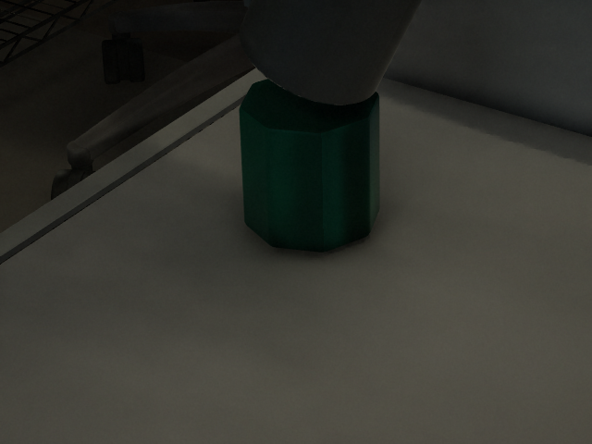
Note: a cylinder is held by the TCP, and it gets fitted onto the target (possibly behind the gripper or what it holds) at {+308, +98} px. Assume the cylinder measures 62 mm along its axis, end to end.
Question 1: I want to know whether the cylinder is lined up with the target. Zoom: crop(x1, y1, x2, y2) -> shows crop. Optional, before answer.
crop(180, 0, 400, 220)
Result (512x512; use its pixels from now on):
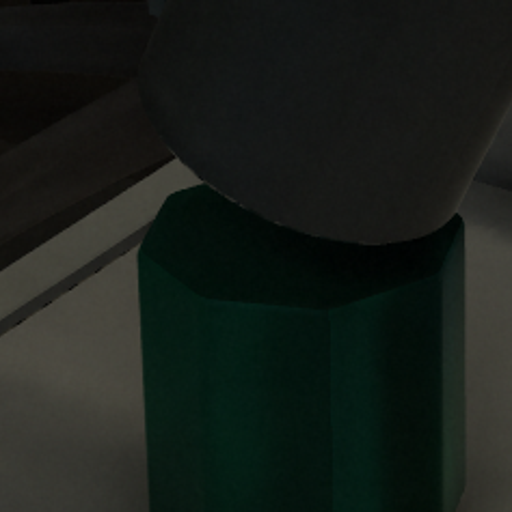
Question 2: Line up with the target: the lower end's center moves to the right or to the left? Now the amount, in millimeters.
Left, 0.1 mm
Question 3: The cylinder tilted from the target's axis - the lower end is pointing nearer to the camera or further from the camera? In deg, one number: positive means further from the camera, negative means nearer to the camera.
8
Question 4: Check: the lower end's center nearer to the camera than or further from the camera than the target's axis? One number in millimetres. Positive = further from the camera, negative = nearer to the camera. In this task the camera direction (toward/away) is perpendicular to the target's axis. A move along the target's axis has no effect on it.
0.1
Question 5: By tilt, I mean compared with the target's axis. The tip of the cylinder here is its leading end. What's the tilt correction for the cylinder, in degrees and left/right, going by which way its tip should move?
23° right
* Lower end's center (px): (298, 135)
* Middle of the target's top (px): (300, 230)
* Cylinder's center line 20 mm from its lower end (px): (359, 7)
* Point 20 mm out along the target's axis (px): (296, 85)
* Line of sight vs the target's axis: 63 degrees
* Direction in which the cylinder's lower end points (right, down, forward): [-0.36, 0.72, 0.59]
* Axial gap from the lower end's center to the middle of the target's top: 13.0 mm
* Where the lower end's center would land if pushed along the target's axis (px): (301, 229)
